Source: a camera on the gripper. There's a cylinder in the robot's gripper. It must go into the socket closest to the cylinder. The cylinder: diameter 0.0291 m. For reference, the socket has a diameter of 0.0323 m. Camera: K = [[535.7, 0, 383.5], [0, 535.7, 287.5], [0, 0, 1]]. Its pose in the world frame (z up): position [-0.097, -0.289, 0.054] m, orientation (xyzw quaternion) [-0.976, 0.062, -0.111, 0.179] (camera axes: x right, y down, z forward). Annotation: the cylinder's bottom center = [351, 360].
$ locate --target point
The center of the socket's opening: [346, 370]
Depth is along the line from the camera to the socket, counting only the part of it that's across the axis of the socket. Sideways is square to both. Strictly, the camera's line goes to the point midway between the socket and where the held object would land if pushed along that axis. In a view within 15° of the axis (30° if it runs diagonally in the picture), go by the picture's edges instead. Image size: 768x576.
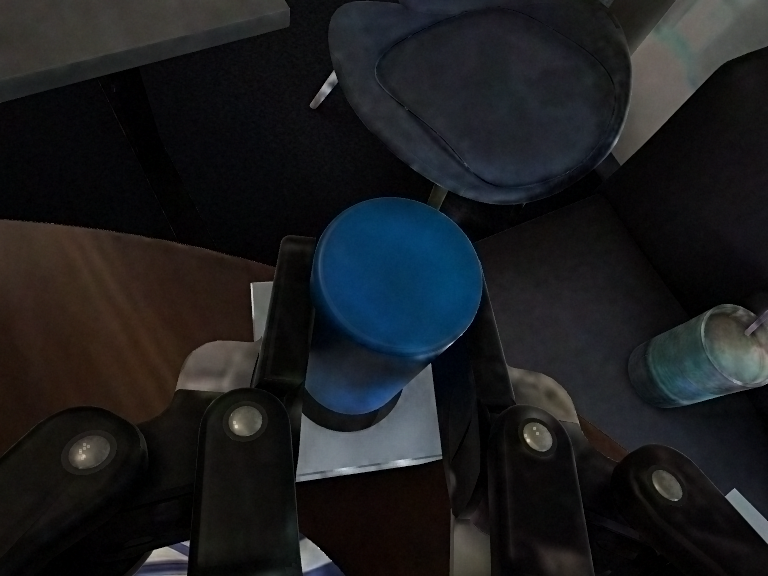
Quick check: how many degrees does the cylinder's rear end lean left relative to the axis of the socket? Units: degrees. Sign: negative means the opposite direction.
0.5
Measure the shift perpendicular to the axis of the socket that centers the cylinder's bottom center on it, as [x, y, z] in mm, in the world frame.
[-1.4, -2.0, 0.0]
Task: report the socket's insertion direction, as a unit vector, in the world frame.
[0.00, 0.00, -1.00]
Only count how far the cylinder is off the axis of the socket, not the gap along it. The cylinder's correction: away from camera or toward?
Toward the camera.
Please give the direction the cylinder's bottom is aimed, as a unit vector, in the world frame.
[0.00, -0.01, -1.00]
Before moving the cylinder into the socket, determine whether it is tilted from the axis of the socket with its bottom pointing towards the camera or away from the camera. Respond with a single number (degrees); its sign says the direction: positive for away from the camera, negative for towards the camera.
-0.5
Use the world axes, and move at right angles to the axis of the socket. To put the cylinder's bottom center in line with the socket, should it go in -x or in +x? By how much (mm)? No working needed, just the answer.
1 mm -x
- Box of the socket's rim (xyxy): [285, 314, 404, 431]
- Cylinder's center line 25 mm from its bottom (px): [367, 332]
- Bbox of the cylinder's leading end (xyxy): [297, 309, 404, 414]
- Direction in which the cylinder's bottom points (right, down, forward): [-0.19, 0.37, 0.91]
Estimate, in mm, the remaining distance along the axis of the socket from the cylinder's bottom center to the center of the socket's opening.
Hard to tell from nearly end-on: about 0 to 14 mm. A side view would settle it.
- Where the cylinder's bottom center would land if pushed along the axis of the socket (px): [350, 362]
